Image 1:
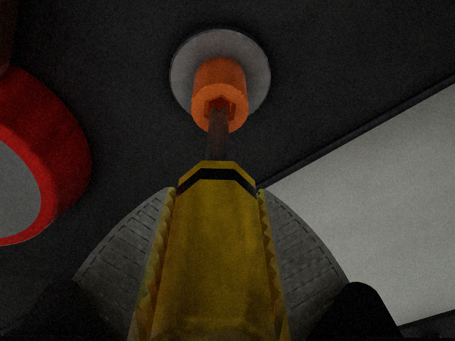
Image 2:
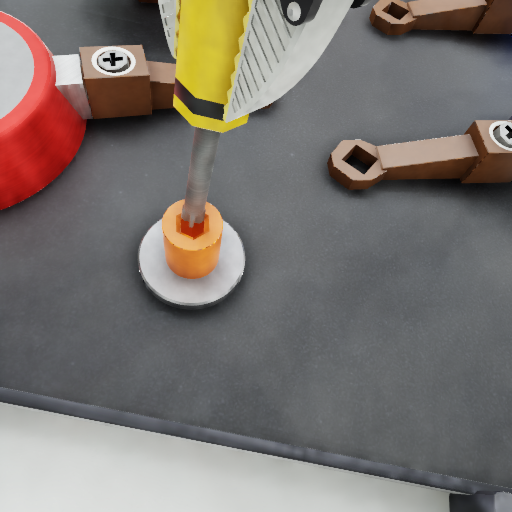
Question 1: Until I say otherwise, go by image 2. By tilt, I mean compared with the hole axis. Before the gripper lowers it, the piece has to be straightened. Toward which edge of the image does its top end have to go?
Left
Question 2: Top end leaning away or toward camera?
away
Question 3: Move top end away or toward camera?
toward
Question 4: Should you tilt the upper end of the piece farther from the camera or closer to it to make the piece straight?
closer
